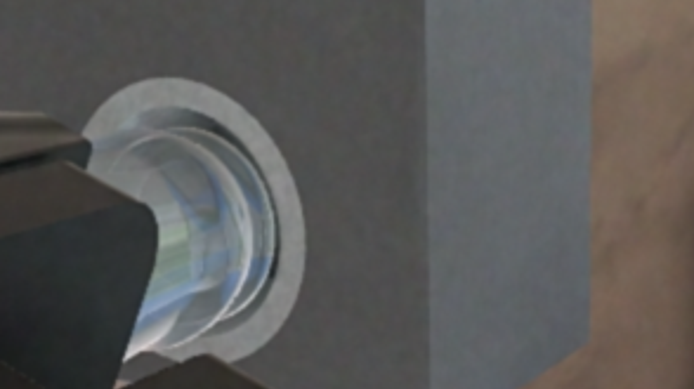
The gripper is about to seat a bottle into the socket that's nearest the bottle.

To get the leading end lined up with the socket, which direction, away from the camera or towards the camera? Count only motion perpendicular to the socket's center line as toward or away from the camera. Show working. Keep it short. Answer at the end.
Leading end at [197, 223], socket at [181, 222]
Gap along the axis ≈ 13.7 mm
Pushed straight in, it lands at [253, 202]
Its miss has a component of 74.3 px towards the camera
Scale that way ≈ 5.38 px/mm
Offset = 74.3 / 5.38 = 13.8 mm
Final answer: away
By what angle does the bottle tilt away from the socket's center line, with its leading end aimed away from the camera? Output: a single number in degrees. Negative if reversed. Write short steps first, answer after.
If it were straight, the bottle would be seen about 39° from end-on
It's seen about 34° from end-on
Its rear end leans 39 - 34 = 5° towards the camera, so its leading end points away from the camera
Final answer: 5
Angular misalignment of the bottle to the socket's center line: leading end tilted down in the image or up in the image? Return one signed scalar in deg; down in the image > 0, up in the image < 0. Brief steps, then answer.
Leading end at [197, 223]
10 mm back along its center line: [156, 234]
If it were straight, that would be at [153, 239]
The difference has a component of 3.4 px up in the image
At about 7.49 px/mm, that's 3.4 / 7.49 = 0.5 mm
Its rear end leans asin(0.5 / 10) = 3° that way, so its leading end points down in the image
Final answer: 3
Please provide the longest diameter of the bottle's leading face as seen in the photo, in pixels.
191 px
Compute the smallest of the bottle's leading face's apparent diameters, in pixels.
158 px
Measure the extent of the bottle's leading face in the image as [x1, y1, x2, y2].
[118, 128, 280, 316]
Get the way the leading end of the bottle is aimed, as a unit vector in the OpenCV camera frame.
[0.52, -0.11, 0.85]
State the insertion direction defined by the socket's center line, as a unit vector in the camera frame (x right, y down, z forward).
[0.57, -0.18, 0.80]
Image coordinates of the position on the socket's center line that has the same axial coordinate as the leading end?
[124, 244]
